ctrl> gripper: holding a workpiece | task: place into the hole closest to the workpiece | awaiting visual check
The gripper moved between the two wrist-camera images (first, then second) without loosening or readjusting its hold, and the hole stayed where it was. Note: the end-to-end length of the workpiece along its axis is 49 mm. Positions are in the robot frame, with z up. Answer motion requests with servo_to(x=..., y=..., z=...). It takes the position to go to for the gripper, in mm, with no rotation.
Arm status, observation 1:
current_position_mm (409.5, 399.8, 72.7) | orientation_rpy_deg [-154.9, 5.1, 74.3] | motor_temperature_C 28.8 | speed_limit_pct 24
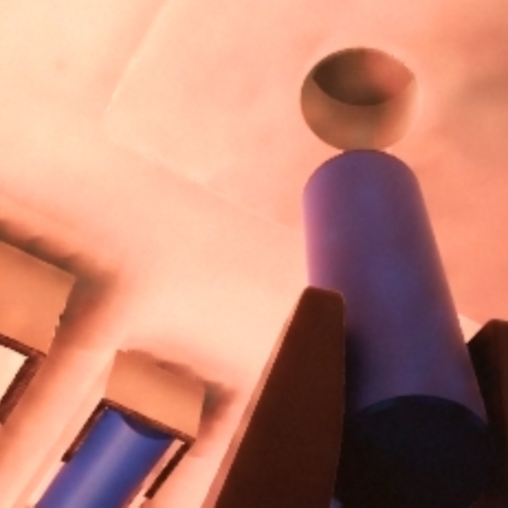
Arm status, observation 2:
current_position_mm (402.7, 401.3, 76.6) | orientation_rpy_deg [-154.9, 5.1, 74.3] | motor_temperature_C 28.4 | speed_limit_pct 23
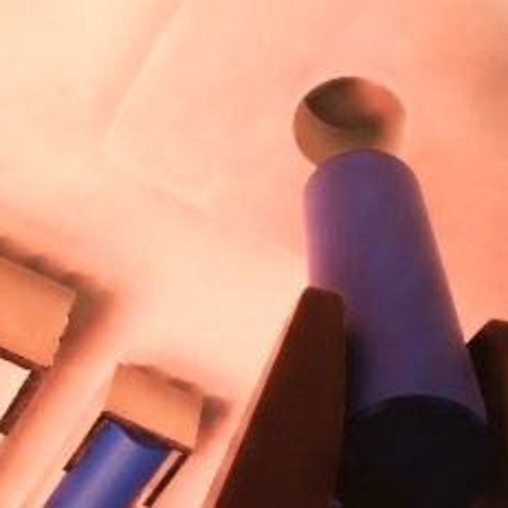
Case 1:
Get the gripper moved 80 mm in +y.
servo_to(x=402.7, y=481.3, z=76.6)
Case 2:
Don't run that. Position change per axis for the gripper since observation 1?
(-6.8, 1.5, 3.9)
